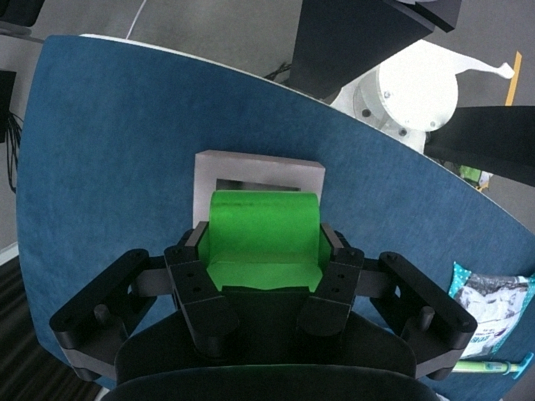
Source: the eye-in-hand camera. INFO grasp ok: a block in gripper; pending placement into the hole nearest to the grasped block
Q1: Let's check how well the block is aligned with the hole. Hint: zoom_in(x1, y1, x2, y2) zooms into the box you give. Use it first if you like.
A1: zoom_in(170, 110, 360, 300)
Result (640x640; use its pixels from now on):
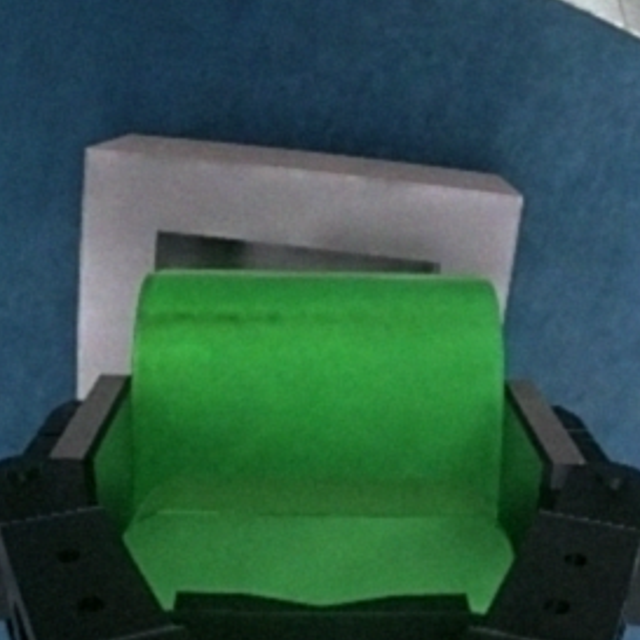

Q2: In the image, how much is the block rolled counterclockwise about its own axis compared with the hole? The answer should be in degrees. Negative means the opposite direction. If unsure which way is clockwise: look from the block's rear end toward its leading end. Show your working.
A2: Across its leading end, its midline runs from (164, 419) to (464, 424)
Matched to the hole, that would run from (164, 406) to (463, 437)
So it's rolled about 5° counterclockwise
=> +5

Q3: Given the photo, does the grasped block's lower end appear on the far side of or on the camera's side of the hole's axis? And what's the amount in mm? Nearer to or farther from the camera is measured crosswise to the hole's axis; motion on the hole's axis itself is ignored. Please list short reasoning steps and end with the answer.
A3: Leading end at (314, 423), hole at (283, 381)
Gap along the axis ≈ 26.4 mm
Pushed straight in, it lands at (321, 378)
Its miss has a component of 10.3 px towards the camera
Scale that way ≈ 3.97 px/mm
Offset = 10.3 / 3.97 = 2.6 mm
=> 2.6 mm to the camera's side

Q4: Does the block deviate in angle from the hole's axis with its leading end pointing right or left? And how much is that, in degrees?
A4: 2° left

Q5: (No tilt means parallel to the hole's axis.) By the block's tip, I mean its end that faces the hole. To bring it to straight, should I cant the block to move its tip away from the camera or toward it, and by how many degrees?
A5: Tip toward the camera, 11°

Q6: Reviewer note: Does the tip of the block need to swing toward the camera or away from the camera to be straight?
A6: The tip needs to swing 11° toward the camera.

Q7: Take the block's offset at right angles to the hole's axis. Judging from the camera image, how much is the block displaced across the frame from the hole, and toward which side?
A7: 8.6 mm toward the right

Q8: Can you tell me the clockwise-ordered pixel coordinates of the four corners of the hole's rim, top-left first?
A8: (156, 230), (441, 263), (402, 516), (144, 484)

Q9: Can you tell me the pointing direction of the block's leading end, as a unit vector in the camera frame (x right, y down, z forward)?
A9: [-0.02, -0.08, 1.00]

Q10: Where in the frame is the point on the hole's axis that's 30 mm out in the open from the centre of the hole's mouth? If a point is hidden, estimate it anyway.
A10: (270, 432)

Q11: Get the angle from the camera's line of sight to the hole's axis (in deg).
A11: 21

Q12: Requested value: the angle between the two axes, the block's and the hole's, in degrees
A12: 11
